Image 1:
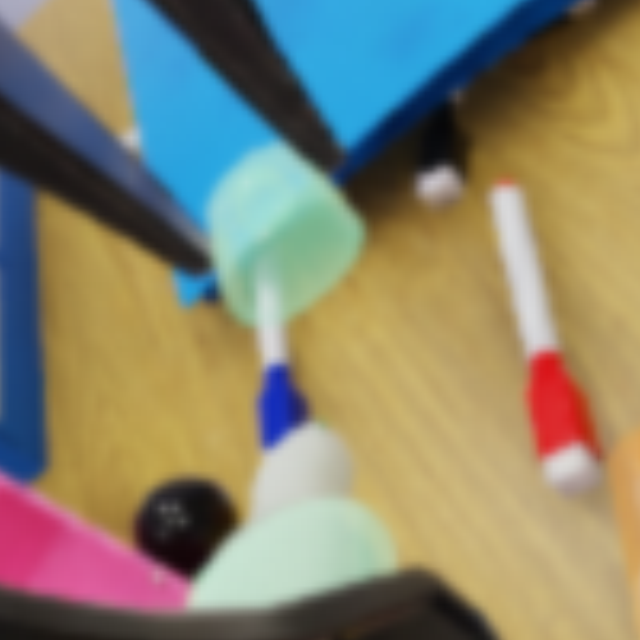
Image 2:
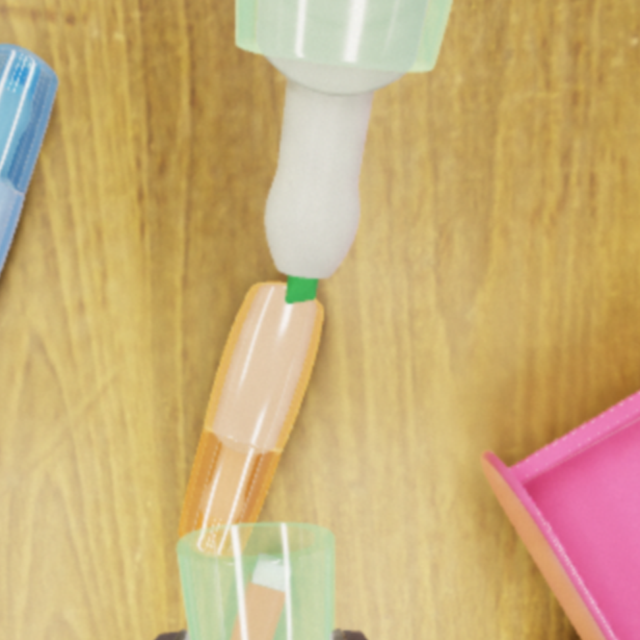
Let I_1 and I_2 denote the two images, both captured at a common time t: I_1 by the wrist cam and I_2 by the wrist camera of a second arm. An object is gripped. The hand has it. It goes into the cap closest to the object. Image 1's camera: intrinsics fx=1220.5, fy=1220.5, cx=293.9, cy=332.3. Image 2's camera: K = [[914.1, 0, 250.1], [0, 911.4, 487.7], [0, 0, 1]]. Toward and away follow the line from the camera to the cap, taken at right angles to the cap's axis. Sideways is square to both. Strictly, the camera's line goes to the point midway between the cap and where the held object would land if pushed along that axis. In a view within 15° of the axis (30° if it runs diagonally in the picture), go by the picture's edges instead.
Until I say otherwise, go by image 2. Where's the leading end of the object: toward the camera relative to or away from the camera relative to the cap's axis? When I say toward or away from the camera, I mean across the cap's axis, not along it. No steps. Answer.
away
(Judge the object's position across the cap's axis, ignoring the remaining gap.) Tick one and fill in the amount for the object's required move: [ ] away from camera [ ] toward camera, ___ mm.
Toward camera, 2.5 mm
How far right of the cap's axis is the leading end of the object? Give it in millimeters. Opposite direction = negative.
8.5
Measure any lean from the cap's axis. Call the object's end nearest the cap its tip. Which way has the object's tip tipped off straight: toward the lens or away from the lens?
Away from the lens, by 13°.
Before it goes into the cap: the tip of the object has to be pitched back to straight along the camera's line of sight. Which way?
Toward the lens
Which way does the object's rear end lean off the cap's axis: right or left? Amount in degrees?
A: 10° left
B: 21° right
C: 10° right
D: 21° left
C
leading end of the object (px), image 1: x=311, y=428
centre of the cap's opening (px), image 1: x=293, y=265
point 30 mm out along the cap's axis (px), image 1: x=335, y=354
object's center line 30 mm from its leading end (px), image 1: x=292, y=559
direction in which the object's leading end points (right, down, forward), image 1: [0.08, -0.41, 0.91]
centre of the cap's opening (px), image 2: x=255, y=540
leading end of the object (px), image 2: x=298, y=305
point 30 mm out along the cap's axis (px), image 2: x=243, y=353
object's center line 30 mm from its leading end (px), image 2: x=330, y=85
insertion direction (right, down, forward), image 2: [0.06, 0.93, 0.36]
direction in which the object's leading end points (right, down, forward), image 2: [-0.11, 0.83, 0.55]
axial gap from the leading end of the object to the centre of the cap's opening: 36.1 mm
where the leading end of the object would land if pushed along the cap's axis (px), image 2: x=308, y=531
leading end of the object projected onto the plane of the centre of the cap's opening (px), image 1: x=265, y=311
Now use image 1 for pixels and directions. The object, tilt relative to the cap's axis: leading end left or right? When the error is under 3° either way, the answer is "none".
right
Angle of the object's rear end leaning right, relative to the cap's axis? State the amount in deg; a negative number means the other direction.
-14
